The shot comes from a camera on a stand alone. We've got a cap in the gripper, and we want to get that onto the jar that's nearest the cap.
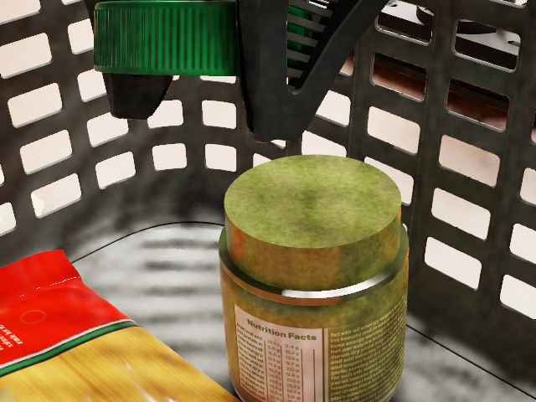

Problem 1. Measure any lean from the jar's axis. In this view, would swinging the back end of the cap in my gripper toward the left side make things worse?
No
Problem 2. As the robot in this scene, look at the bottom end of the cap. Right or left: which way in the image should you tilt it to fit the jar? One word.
right
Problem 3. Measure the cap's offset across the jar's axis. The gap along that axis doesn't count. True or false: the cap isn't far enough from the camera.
False
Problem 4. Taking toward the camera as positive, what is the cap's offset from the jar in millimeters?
-1.0 mm
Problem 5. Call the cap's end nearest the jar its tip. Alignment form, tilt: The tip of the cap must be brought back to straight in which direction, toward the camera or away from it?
The tip must be brought back 22° away from the camera.
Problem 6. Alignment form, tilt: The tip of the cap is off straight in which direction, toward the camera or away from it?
The tip is off straight by 22° toward the camera.
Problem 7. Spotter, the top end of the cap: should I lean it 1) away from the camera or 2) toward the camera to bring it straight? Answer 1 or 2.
2
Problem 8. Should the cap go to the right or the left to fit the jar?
It should go to the right.
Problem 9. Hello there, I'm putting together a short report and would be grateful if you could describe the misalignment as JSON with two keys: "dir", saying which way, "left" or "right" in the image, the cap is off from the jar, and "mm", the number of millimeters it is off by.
{"dir": "left", "mm": 33.0}
